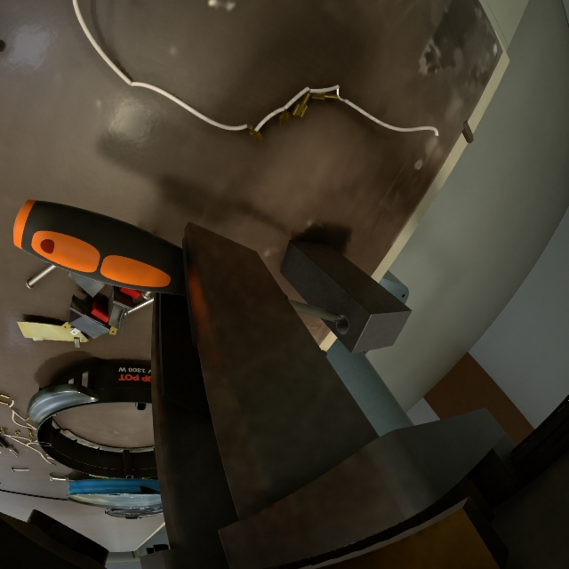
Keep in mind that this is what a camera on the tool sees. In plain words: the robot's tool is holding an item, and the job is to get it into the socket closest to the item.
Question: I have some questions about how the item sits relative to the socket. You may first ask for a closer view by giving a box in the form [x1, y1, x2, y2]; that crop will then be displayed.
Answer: [300, 280, 400, 380]
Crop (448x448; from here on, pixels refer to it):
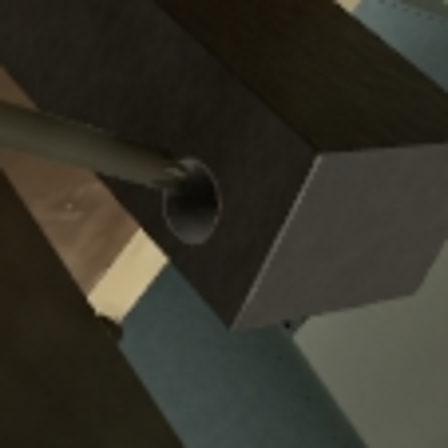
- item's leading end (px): [184, 175]
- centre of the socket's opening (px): [190, 201]
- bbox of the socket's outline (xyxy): [164, 161, 217, 240]
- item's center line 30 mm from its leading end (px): [29, 131]
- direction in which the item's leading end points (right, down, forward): [0.71, 0.25, 0.65]
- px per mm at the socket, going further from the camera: 5.0
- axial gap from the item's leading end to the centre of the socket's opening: 4.1 mm
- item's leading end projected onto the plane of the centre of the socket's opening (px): [208, 173]

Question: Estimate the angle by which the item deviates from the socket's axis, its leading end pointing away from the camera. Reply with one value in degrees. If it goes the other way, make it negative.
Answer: 14

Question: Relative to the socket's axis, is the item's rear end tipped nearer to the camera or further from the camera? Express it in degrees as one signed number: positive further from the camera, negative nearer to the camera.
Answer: -14

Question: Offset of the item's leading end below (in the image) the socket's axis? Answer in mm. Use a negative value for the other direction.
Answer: -3.4

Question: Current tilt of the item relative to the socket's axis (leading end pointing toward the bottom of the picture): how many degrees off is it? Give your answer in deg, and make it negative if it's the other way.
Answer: 11

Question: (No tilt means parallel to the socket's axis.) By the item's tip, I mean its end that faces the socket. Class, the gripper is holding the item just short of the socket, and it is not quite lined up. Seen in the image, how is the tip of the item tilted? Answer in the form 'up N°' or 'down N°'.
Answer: down 11°

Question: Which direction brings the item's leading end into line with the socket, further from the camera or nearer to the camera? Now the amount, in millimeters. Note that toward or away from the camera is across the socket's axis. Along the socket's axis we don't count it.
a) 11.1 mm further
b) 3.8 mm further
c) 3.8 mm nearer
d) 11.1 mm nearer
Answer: b
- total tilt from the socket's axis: 18°
